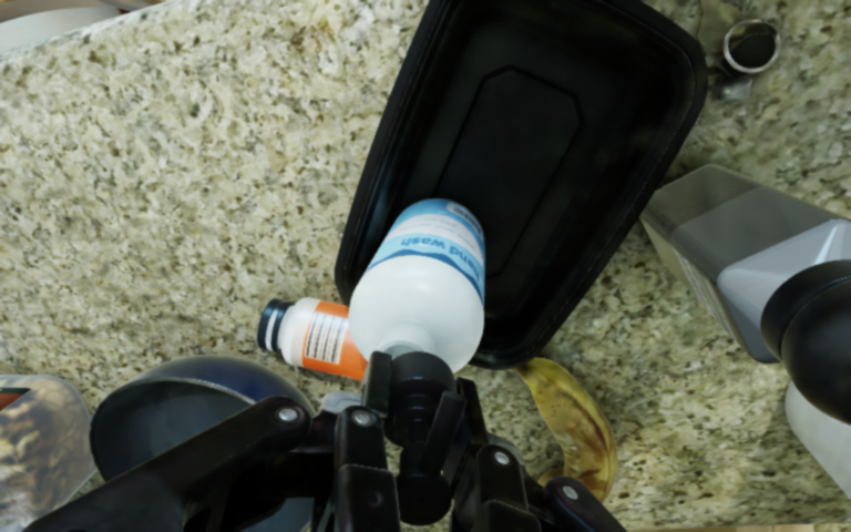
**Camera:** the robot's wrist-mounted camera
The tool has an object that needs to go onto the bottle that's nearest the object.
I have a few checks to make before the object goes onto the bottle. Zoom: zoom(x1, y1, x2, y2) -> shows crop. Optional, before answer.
zoom(250, 222, 560, 532)
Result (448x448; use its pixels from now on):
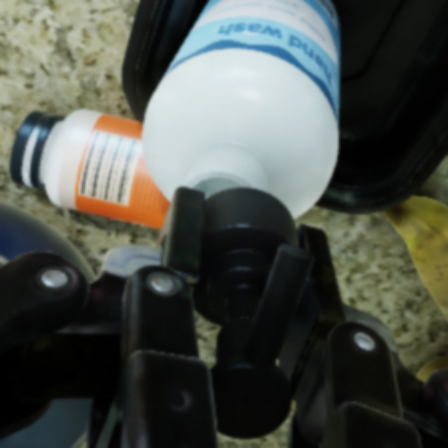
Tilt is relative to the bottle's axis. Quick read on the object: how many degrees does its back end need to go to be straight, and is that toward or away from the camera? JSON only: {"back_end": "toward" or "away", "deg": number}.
{"back_end": "away", "deg": 9}
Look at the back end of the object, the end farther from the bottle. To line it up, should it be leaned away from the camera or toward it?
Away
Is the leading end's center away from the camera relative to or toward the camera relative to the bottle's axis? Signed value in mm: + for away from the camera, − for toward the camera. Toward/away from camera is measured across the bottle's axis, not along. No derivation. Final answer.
-8.5
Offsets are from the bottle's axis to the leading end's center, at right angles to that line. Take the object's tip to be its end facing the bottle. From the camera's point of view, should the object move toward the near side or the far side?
Toward the far side.
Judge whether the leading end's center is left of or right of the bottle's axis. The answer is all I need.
right
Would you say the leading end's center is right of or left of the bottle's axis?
right
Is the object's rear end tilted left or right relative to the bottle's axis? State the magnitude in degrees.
right, 7°
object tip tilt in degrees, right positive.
-7
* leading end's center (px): (242,235)
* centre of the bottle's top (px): (221,207)
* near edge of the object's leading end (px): (253,186)
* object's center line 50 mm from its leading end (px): (245,384)
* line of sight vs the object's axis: 31°
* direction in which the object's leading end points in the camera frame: [-0.03, -0.28, 0.96]
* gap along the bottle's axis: 20.4 mm
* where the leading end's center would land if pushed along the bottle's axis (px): (251,189)
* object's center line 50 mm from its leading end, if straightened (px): (205,408)
